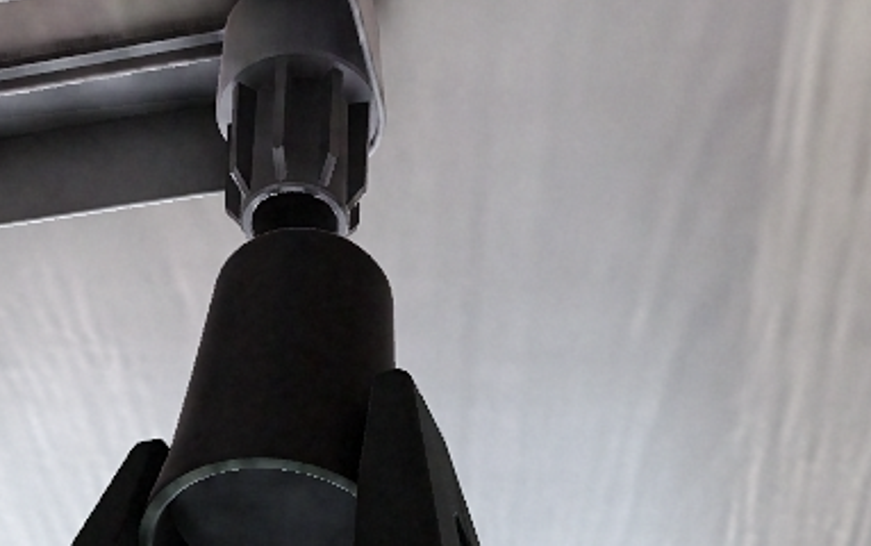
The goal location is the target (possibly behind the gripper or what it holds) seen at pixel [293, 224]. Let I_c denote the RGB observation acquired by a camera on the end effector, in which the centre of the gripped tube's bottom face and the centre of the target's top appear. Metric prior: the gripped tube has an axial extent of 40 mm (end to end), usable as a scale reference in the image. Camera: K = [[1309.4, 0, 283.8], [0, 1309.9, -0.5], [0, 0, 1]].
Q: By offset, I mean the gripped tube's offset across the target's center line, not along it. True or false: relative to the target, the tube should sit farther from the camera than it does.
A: False

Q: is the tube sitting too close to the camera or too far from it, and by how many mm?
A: too far from the camera, 3.9 mm

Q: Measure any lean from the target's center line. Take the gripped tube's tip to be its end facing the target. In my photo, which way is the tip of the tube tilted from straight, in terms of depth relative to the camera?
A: Away from the camera

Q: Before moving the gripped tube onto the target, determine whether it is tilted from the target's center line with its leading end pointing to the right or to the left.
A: Right

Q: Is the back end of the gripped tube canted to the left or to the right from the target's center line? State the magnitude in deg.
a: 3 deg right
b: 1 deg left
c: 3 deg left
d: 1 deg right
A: c
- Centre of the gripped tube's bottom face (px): [304, 293]
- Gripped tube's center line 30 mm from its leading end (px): [282, 480]
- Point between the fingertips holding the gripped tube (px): [286, 436]
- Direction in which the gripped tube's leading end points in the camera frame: [0.09, -0.47, 0.88]
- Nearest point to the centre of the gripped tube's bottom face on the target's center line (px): [290, 271]
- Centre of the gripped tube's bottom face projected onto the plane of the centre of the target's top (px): [306, 246]
